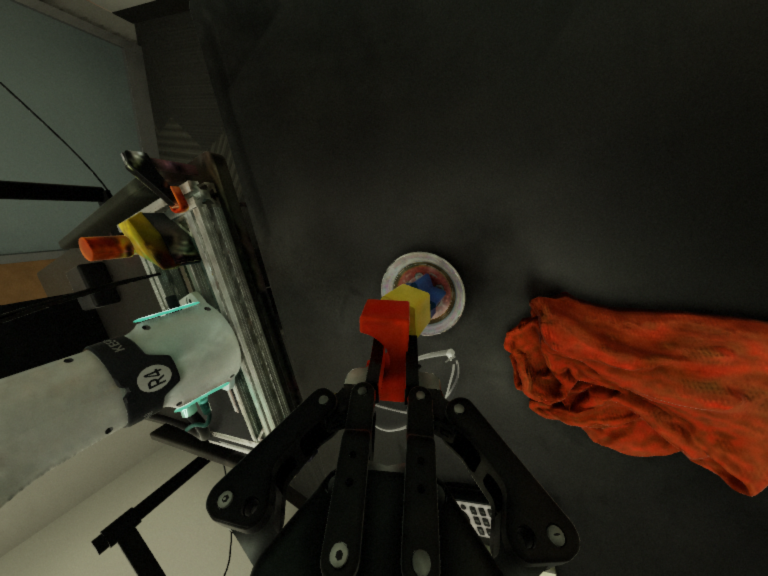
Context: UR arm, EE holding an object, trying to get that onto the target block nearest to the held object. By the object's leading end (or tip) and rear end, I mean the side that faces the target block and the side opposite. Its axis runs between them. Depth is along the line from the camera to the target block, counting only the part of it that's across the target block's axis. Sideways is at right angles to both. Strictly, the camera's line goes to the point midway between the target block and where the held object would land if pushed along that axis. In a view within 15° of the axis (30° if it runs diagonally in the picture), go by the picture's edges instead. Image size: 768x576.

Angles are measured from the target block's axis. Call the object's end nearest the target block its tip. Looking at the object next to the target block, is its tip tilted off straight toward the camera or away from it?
Its tip is tilted off away from the camera.
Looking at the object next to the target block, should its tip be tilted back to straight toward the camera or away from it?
Its tip should be tilted back toward the camera.
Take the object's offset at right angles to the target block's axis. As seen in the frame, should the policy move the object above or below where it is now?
Above
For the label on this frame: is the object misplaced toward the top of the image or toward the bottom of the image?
Bottom
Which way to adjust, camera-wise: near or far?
Near.
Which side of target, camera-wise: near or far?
Far.
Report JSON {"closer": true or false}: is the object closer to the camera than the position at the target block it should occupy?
{"closer": false}
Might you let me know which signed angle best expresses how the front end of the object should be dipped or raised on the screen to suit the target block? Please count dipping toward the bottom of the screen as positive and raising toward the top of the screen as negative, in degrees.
+17°
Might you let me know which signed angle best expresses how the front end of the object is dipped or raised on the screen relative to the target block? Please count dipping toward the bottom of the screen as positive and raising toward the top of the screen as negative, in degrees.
-17°
